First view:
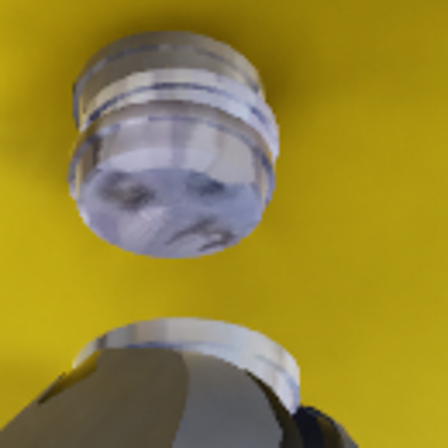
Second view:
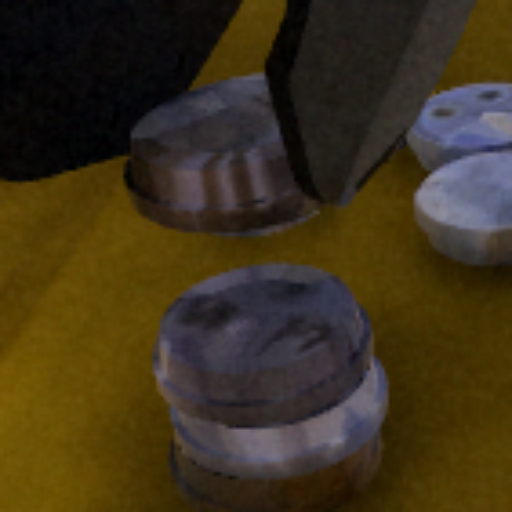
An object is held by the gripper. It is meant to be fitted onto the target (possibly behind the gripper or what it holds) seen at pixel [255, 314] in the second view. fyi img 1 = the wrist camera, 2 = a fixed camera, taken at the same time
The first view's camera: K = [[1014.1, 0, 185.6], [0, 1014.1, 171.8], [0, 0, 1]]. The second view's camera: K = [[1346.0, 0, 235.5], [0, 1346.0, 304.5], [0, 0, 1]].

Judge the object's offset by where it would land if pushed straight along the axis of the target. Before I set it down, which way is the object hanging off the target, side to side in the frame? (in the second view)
Right
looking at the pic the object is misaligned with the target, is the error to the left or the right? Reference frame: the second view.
to the right
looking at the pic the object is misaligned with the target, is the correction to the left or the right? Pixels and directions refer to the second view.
to the left
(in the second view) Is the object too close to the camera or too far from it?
Too close
